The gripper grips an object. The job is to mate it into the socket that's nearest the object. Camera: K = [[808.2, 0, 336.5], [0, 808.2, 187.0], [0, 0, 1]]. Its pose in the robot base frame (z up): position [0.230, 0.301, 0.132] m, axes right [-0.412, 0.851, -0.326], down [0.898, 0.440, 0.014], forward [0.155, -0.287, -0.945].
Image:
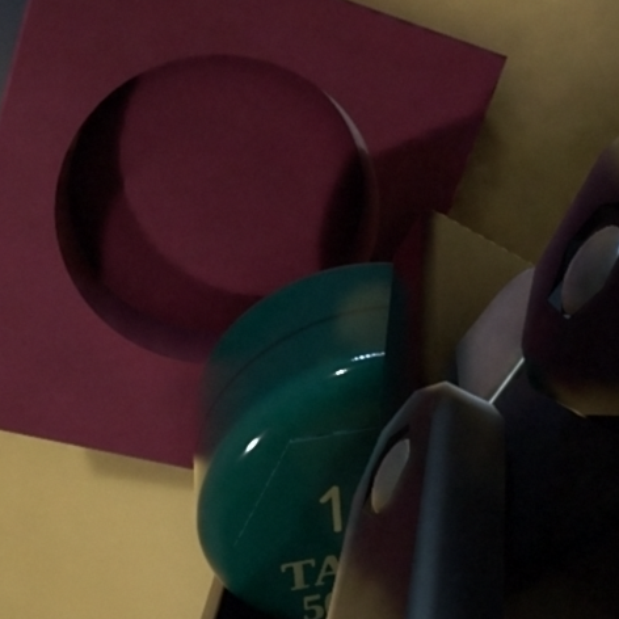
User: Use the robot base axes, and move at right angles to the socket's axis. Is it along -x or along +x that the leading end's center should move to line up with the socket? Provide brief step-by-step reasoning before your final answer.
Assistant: Move right ≈ -10.5 mm, along [-0.61, 0.68, -0.41]
Move farther from the camera ≈ -22.2 mm, along [0.79, 0.52, -0.31]
x: -10.5 × -0.61 + -22.2 × 0.79 = -11.1 mm
Answer: -x

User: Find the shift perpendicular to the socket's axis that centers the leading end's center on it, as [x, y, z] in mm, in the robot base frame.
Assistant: [-11.2, -18.8, 11.3]

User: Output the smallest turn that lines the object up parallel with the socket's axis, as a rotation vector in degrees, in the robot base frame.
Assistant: [8, -10, 6]

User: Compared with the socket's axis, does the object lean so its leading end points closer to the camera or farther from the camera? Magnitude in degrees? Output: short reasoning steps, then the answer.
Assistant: If it were straight, the object would be seen about 30° from end-on
It's seen about 44° from end-on
Its tail end leans 44 - 30 = 14° farther from the camera, so its leading end points closer to the camera
Answer: 14 degrees closer

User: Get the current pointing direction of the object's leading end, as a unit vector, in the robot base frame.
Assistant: [-0.20, -0.62, -0.76]

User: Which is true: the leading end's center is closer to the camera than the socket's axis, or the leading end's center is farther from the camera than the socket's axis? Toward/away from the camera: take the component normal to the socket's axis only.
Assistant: Farther

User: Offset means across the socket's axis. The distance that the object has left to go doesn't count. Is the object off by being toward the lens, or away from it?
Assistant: Away from the lens, 22.2 mm.

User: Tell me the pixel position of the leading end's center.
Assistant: [355, 395]

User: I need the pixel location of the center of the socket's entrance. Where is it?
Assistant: [222, 216]

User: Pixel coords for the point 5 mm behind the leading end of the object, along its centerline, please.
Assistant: [364, 424]

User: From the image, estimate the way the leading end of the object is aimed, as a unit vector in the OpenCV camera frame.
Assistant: [-0.19, -0.46, 0.87]

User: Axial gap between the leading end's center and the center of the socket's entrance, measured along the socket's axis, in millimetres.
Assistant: 14.8 mm

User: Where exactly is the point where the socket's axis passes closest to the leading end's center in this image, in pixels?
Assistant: [225, 252]

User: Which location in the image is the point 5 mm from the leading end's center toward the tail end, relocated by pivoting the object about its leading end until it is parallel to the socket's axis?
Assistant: [363, 416]

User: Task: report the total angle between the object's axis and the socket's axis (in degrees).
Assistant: 14
